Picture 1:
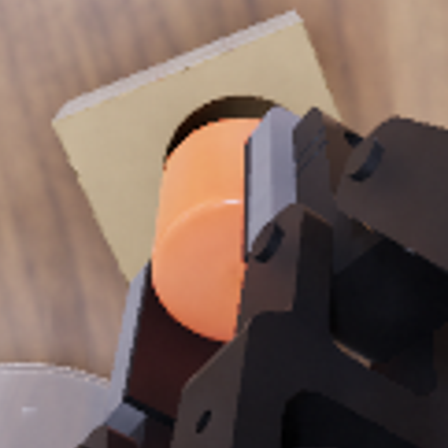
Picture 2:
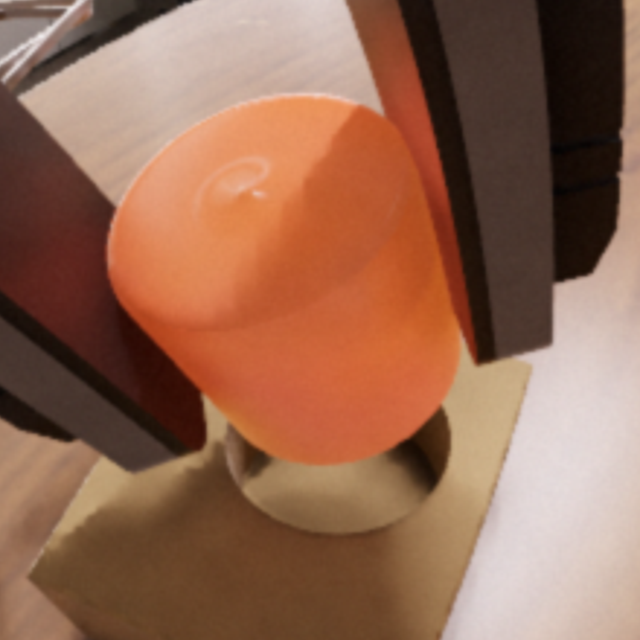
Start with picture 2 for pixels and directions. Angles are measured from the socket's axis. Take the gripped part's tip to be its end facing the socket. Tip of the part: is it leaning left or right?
Right.
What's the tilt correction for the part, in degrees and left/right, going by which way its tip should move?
14° left
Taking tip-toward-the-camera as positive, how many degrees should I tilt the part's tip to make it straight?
10 degrees
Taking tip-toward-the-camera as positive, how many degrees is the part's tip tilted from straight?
-10 degrees
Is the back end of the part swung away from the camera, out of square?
No
